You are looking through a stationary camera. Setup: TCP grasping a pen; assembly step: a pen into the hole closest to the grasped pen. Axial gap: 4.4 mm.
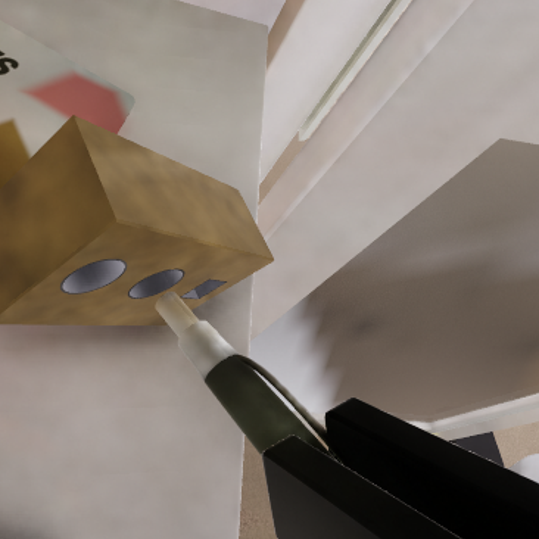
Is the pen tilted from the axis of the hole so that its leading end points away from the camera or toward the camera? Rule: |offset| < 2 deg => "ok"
Away
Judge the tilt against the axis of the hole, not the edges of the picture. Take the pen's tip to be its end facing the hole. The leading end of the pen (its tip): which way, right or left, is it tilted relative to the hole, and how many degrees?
Left, 15°
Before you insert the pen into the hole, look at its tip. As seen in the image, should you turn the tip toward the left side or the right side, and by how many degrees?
The right side, 15 degrees
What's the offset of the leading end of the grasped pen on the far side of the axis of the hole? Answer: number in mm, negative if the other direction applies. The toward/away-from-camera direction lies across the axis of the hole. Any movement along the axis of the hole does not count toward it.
0.4
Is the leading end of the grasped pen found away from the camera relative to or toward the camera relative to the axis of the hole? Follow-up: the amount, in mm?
Away, 0.4 mm
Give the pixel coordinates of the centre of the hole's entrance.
(156, 284)
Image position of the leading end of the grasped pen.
(165, 300)
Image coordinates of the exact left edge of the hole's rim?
(130, 295)
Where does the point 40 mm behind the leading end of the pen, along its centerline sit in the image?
(279, 435)
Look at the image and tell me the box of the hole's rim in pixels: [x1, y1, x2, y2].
[130, 270, 182, 297]
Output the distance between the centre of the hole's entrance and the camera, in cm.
12.7 cm
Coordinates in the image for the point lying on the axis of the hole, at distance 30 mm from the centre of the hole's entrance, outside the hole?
(205, 401)
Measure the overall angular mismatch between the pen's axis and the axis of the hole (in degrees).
20 deg
